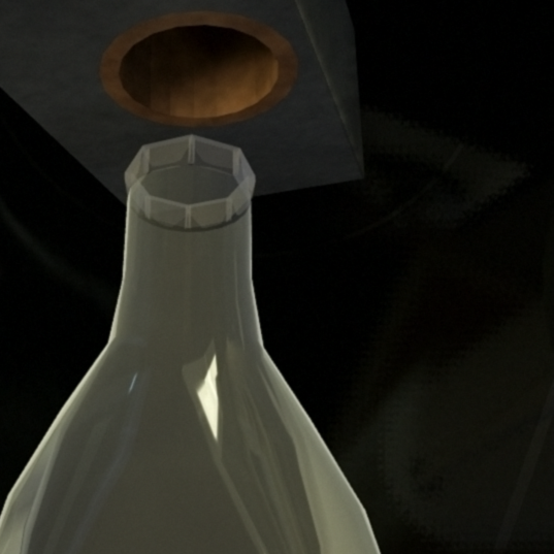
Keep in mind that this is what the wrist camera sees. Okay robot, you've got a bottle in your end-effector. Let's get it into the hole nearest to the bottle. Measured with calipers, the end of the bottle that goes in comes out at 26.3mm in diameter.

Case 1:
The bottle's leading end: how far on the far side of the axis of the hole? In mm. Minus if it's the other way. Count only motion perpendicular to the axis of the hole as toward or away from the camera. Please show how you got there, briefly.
Leading end at x=189, y=173, hole at x=198, y=75
Gap along the axis ≈ 16.0 mm
Pushed straight in, it lands at x=190, y=103
Its miss has a component of 27.6 px farther from the camera
Scale that way ≈ 2.85 px/mm
Offset = 27.6 / 2.85 = 9.7 mm
Final answer: 9.7
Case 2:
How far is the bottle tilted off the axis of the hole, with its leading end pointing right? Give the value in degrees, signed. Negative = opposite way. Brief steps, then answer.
Leading end at x=189, y=173
50 mm back along its center line: x=183, y=416
If it were straight, that would be at x=189, y=425
The difference has a component of 5.2 px left
At about 5.69 px/mm, that's 5.2 / 5.69 = 0.9 mm
Its rear end leans asin(0.9 / 50) = 1° that way, so its leading end points right
Final answer: 1
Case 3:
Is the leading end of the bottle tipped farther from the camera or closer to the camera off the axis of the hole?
farther
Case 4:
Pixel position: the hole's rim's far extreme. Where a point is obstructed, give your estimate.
x=197, y=118
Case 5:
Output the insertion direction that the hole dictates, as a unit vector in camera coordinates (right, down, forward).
[0.01, -0.95, 0.31]
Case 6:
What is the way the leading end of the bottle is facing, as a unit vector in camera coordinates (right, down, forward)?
[0.04, -0.91, 0.42]
